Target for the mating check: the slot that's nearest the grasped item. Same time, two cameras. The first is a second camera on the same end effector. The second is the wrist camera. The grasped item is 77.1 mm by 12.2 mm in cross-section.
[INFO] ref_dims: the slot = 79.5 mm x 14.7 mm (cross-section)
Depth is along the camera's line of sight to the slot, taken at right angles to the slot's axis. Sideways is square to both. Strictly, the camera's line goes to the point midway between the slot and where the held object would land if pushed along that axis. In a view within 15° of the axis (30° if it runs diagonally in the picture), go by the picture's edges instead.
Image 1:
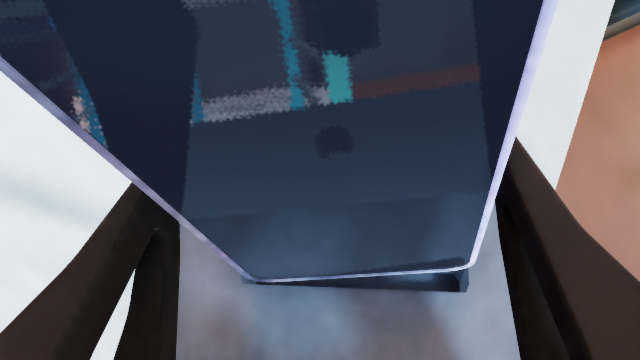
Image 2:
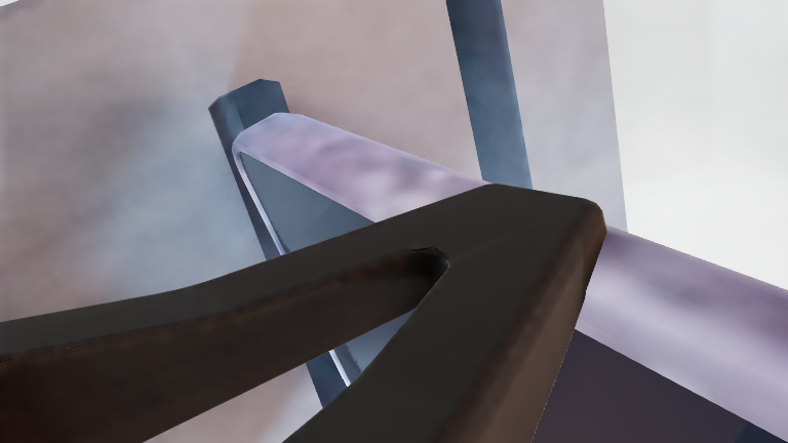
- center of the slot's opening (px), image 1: (352, 267)
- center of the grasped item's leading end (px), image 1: (359, 261)
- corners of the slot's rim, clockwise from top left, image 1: (244, 244), (467, 251), (469, 292), (239, 283)
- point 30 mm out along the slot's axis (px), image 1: (348, 238)
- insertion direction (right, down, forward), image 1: [0.10, 0.43, 0.90]
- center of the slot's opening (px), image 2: (305, 266)
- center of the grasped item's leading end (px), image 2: (323, 281)
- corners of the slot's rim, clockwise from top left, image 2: (205, 102), (276, 71), (380, 389), (329, 425)
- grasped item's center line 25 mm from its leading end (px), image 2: (386, 327)
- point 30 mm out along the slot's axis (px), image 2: (389, 321)
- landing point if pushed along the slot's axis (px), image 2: (312, 273)
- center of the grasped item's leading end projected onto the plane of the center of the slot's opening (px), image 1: (359, 265)

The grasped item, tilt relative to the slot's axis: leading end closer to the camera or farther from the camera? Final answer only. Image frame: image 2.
farther

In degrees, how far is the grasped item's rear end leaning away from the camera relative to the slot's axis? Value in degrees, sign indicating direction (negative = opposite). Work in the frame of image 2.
-4.6

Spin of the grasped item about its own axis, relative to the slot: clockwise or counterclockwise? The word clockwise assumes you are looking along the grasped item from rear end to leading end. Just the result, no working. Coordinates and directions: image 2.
counterclockwise

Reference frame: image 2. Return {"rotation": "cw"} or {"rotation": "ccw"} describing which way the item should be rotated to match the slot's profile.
{"rotation": "cw"}

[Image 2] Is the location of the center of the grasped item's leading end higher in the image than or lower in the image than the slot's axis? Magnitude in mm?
0.4 mm lower

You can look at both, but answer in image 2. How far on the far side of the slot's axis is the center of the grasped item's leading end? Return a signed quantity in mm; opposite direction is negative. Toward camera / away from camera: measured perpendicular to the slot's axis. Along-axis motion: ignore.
2.6

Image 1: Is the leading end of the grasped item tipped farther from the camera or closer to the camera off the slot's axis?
farther

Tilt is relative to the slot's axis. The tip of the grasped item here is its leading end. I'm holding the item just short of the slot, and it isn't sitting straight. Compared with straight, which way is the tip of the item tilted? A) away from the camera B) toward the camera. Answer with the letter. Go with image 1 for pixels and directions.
A
